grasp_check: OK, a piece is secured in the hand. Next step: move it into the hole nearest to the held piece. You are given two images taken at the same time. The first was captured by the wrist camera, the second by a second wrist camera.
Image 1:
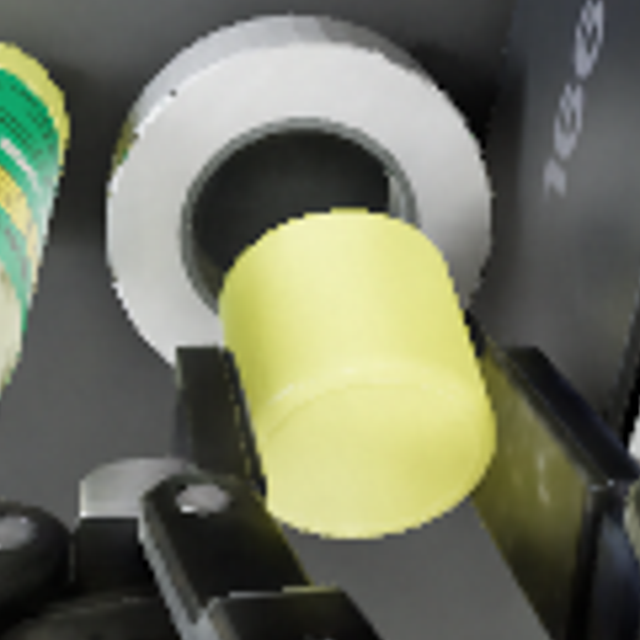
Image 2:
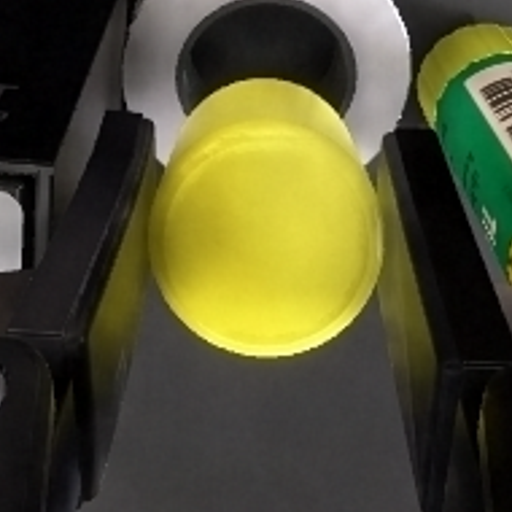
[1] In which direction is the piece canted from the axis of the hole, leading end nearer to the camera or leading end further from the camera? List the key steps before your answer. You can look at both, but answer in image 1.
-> If it were straight, the piece would be seen about 24° from end-on
It's seen about 41° from end-on
Its back end leans 41 - 24 = 17° further from the camera, so its leading end points nearer to the camera
Answer: nearer
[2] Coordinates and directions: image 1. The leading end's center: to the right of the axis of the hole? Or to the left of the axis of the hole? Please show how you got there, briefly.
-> Leading end at (333, 302), hole at (297, 233)
Gap along the axis ≈ 30.2 mm
Pushed straight in, it lands at (310, 228)
Its miss has a component of 13.2 px to the right
Scale that way ≈ 6.52 px/mm
Offset = 13.2 / 6.52 = 2.0 mm
Answer: right
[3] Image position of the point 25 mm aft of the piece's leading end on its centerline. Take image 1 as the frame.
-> (362, 434)
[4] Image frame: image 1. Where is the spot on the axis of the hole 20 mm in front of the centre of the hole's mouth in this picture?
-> (311, 280)
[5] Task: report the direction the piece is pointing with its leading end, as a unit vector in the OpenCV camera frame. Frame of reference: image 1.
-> [0.02, -0.65, 0.76]
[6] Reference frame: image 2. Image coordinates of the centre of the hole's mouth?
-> (266, 79)
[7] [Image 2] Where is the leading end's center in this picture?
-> (264, 170)
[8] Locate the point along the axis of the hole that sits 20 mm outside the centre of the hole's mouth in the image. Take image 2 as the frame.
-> (271, 132)
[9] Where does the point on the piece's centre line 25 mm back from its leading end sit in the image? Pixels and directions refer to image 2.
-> (265, 229)
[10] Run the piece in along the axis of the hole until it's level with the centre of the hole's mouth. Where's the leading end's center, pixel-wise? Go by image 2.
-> (257, 83)
